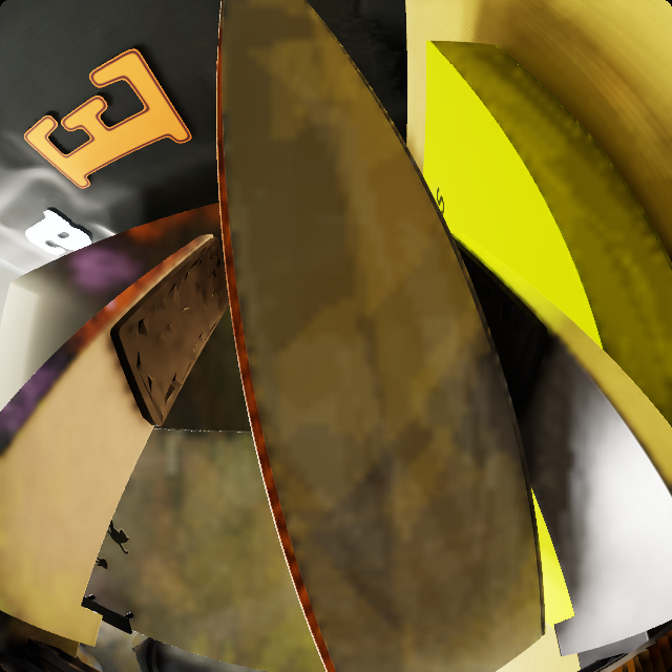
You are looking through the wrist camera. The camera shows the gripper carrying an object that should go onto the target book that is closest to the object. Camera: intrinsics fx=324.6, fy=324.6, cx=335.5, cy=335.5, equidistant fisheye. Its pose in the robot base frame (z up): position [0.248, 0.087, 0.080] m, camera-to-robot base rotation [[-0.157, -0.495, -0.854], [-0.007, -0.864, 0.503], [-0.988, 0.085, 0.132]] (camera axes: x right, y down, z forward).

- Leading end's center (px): [319, 277]
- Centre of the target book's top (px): [467, 314]
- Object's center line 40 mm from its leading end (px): [229, 288]
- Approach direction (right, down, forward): [0.99, -0.08, -0.13]
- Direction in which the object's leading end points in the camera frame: [0.94, -0.16, 0.30]
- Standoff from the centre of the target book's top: 67.5 mm
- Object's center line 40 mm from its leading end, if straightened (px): [237, 288]
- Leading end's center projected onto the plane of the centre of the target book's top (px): [469, 264]
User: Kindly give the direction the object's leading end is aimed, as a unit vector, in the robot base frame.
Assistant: [-0.33, 0.28, -0.90]
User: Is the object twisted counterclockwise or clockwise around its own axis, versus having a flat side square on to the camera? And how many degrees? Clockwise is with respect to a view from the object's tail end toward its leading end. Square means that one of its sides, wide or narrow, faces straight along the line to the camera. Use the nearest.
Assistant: Counterclockwise, 26.8 degrees
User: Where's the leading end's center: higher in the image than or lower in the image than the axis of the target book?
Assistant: Higher
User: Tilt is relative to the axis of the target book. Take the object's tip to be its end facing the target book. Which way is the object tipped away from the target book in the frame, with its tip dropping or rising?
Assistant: rising
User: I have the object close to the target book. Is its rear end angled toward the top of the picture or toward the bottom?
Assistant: Bottom
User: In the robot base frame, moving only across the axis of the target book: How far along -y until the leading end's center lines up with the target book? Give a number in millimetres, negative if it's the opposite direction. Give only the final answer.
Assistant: 12.4
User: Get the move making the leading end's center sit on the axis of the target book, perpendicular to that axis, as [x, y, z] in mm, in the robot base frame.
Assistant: [-21.5, -12.4, 0.0]
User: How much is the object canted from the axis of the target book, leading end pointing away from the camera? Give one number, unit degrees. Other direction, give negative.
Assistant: 25.4
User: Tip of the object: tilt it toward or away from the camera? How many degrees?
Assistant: Toward, 25.4°
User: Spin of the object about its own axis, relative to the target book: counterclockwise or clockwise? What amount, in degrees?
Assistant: Clockwise, 6.6 degrees
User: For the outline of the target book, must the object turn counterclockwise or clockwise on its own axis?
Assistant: Counterclockwise
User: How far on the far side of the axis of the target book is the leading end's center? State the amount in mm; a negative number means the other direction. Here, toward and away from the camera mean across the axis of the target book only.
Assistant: -9.8
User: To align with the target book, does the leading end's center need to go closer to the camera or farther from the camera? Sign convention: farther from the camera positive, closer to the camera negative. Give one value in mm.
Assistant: 9.8
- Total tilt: 25.5 degrees
